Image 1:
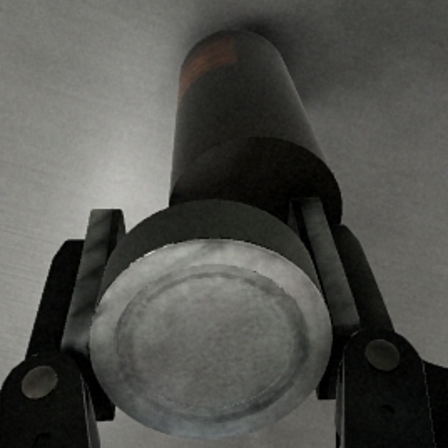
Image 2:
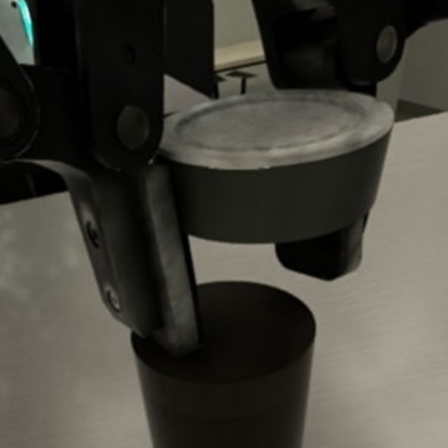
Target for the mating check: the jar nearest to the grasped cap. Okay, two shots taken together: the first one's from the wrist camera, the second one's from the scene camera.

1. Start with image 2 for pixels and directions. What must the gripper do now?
Tilt the grasped cap's back end 2 deg to the left and 3 deg further from the camera, pivoting on its leading end. Shift the grasped cap 9 mm to the left and 7 mm nearer to the camera. Then guide it straight on.
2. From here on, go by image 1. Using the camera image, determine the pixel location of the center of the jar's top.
(255, 215)
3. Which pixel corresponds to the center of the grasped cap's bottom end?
(209, 295)
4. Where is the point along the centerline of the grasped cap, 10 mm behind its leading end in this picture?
(211, 334)
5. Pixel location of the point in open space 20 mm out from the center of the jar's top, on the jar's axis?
(265, 274)
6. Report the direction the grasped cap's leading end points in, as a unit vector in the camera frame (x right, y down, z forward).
[-0.04, -0.31, 0.95]
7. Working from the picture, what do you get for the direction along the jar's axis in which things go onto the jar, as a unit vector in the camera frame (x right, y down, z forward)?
[-0.04, -0.37, 0.93]
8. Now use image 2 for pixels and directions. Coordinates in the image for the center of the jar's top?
(219, 325)
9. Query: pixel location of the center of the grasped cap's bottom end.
(260, 194)
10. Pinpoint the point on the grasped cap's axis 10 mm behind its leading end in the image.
(263, 137)
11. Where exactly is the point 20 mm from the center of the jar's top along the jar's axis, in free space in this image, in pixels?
(214, 238)
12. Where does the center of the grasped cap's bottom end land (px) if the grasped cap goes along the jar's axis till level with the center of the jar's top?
(258, 306)
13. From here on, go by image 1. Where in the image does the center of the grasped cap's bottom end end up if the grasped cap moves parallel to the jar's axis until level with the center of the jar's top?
(207, 217)
